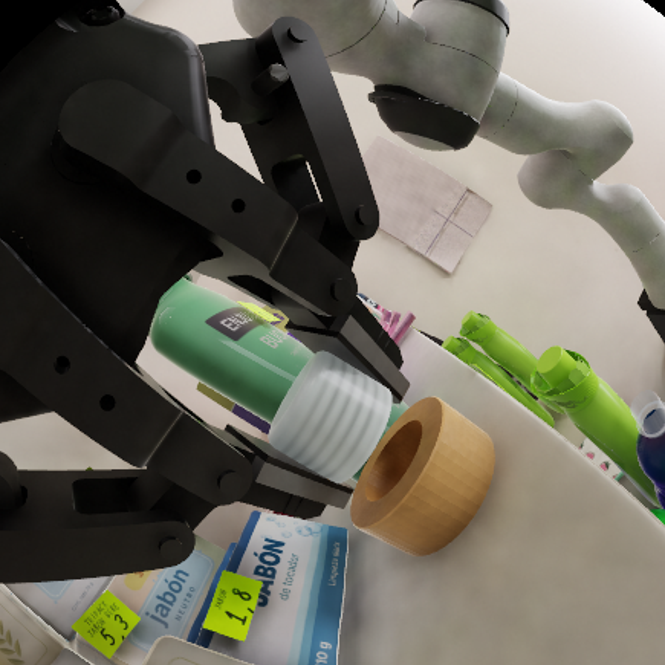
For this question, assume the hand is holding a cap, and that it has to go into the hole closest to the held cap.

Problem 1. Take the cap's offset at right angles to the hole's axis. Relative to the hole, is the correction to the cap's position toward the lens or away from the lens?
Away from the lens

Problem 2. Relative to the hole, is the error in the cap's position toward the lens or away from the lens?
Toward the lens

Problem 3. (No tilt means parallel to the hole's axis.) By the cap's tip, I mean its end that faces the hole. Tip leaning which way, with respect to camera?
Away from the camera.

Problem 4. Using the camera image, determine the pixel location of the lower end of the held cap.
[360, 434]

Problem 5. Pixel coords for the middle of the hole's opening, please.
[392, 459]

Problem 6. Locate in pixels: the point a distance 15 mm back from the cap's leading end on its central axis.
[314, 408]

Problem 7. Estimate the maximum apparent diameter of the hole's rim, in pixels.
94

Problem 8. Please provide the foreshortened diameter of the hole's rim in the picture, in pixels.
32

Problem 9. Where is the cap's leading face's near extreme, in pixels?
[377, 445]

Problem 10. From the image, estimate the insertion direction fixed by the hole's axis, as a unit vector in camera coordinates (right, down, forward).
[0.82, 0.55, 0.17]

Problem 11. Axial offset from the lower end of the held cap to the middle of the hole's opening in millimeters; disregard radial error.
17.0 mm

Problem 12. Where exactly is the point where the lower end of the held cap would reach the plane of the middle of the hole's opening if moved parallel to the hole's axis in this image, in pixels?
[407, 465]
